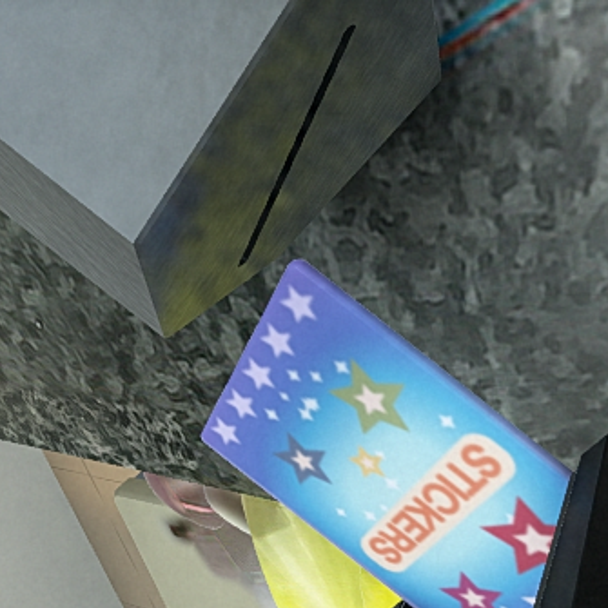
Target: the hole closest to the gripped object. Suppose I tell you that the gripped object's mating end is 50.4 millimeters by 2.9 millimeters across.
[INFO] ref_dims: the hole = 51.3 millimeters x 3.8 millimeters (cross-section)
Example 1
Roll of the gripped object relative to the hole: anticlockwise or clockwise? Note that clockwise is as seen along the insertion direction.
clockwise
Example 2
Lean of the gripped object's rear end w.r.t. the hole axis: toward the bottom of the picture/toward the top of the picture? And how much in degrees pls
0°
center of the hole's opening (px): [288, 162]
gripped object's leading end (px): [240, 356]
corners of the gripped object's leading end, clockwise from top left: [286, 264], [295, 257], [205, 426], [196, 434]
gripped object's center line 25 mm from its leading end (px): [350, 443]
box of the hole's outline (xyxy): [240, 24, 354, 266]
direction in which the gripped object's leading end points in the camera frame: [-0.78, -0.62, -0.06]
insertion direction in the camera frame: [-0.78, -0.62, -0.07]
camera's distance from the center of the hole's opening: 13.2 cm
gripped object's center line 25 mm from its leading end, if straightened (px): [350, 443]
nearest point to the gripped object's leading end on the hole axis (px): [352, 214]
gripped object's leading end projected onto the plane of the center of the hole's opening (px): [175, 305]
